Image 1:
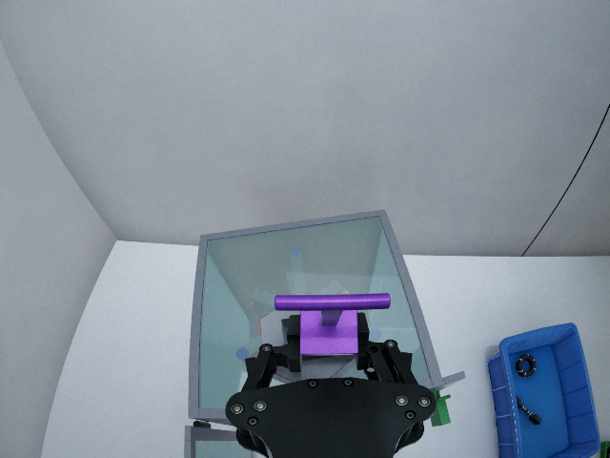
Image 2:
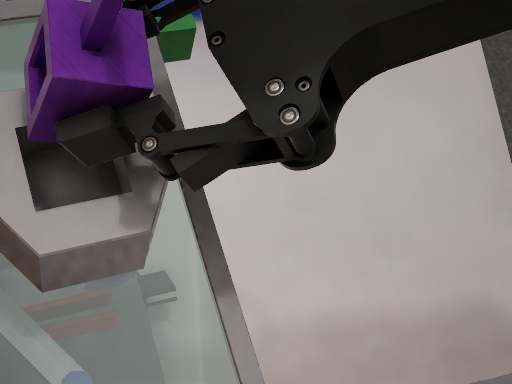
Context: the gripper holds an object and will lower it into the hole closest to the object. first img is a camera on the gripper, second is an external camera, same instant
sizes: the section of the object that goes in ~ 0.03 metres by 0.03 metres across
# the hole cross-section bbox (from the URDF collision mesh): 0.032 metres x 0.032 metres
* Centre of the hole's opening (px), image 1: (307, 337)
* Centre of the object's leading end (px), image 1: (327, 331)
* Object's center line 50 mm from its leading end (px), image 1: (329, 321)
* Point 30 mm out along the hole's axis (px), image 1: (303, 321)
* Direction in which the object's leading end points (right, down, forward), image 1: [0.05, 0.43, 0.90]
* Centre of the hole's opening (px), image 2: (73, 159)
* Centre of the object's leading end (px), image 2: (72, 106)
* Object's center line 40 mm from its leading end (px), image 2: (106, 28)
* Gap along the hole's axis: 11 mm
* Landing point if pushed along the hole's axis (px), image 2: (71, 124)
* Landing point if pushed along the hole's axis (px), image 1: (327, 337)
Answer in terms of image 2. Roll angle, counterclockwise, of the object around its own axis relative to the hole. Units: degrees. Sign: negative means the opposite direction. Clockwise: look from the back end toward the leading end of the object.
-9
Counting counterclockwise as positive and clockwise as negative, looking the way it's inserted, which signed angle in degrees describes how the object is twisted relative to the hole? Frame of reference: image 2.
-9°
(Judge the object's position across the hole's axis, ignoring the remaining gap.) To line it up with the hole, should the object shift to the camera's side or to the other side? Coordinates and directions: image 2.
the camera's side
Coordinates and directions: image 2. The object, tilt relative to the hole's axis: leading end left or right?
Left
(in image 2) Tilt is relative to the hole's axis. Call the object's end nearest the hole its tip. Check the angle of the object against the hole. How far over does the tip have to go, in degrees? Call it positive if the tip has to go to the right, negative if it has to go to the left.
+14°
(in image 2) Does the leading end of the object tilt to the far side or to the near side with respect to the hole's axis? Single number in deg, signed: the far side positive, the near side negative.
-3
